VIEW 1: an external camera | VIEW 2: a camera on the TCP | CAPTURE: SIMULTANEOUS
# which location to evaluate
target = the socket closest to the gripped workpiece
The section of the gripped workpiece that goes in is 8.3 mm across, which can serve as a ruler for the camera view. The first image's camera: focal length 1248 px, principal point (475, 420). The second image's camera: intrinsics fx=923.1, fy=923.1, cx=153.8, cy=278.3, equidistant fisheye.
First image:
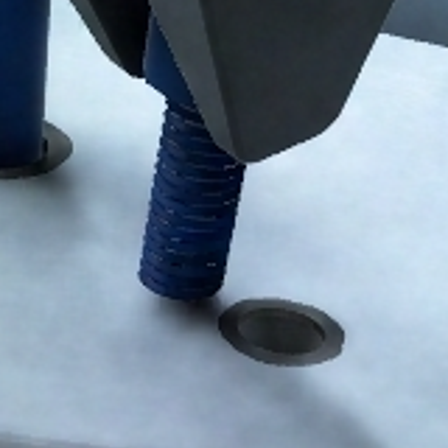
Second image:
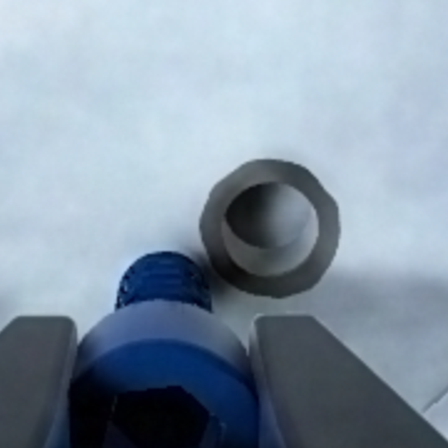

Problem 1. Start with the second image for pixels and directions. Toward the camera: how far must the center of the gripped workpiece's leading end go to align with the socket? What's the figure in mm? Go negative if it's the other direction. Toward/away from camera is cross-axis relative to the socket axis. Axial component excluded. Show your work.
The second image: leading end at (164, 293), socket at (270, 230)
The first image: leading end at (180, 278), socket at (282, 330)
Let g be the gap along the axis, d the offset away from the second image's camera, and s the offset to the right in the second image
s ≈ -9.1 mm
In the second image it looks 4.4 mm out along the axis: 0.25 g + 0.95 d + 0.21 s = 4.4
In the first image it looks 3.2 mm out along the axis: 0.87 g - 0.33 d - 0.37 s = 3.2
Solving: g = 2.1 mm, d = 6.1 mm
Answer: 6.1

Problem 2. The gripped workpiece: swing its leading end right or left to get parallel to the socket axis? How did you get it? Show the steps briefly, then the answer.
Leading end at (164, 293)
20 mm back along its center line: (163, 383)
If it were straight, that would be at (141, 382)
The difference has a component of 21.5 px right
At about 14.32 px/mm, that's 21.5 / 14.32 = 1.5 mm
Its rear end leans asin(1.5 / 20) = 4° that way, so its leading end points left
Answer: Right
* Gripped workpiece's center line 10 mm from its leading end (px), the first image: (197, 189)
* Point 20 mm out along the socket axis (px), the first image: (315, 143)
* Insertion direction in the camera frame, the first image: [-0.23, 0.81, 0.53]
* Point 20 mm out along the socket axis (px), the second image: (279, 300)
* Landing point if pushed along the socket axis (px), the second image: (166, 286)
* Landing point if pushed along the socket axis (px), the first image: (178, 297)
